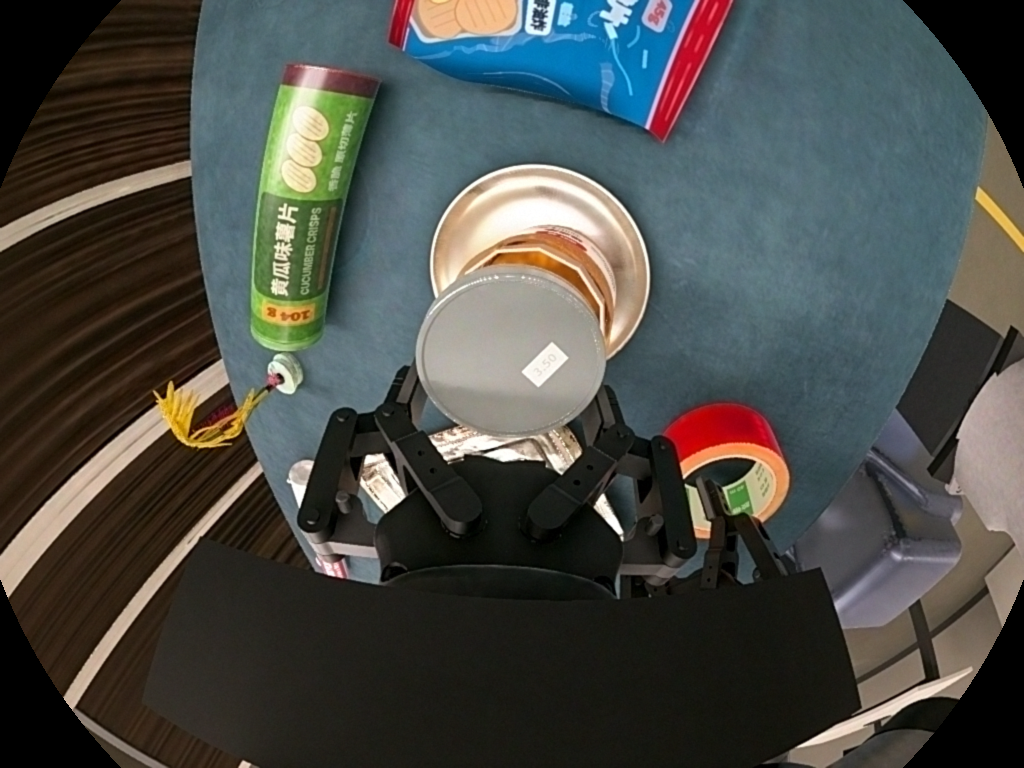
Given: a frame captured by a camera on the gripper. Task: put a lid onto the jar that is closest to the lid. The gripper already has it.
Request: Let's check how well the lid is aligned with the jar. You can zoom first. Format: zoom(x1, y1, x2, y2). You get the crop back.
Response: zoom(380, 210, 650, 480)
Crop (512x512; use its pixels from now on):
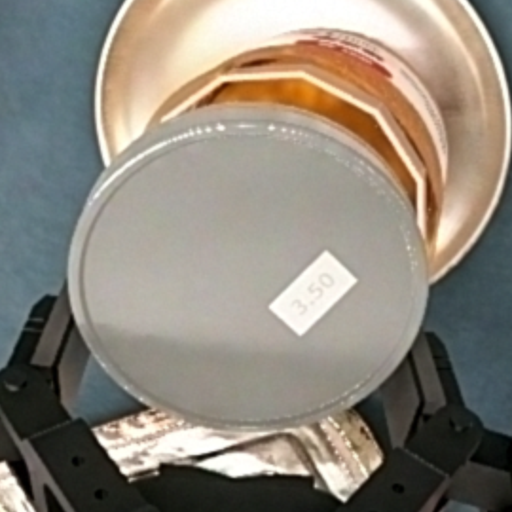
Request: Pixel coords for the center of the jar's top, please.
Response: (275, 218)
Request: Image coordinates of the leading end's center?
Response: (248, 270)
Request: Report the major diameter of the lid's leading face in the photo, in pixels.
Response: 344 px
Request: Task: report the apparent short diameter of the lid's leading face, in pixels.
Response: 301 px
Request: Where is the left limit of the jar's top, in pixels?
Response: (137, 204)
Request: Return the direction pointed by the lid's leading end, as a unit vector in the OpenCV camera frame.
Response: [0.01, -0.56, 0.83]
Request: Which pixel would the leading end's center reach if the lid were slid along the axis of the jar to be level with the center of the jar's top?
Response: (264, 245)
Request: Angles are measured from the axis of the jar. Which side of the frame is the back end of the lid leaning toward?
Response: Right
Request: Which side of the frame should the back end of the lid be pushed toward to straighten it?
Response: Left
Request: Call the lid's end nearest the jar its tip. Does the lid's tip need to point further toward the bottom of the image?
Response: Yes
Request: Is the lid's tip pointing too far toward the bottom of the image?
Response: No
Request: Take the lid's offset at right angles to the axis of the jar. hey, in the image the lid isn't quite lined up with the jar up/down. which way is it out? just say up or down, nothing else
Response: down
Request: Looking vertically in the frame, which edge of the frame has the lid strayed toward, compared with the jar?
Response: The bottom edge
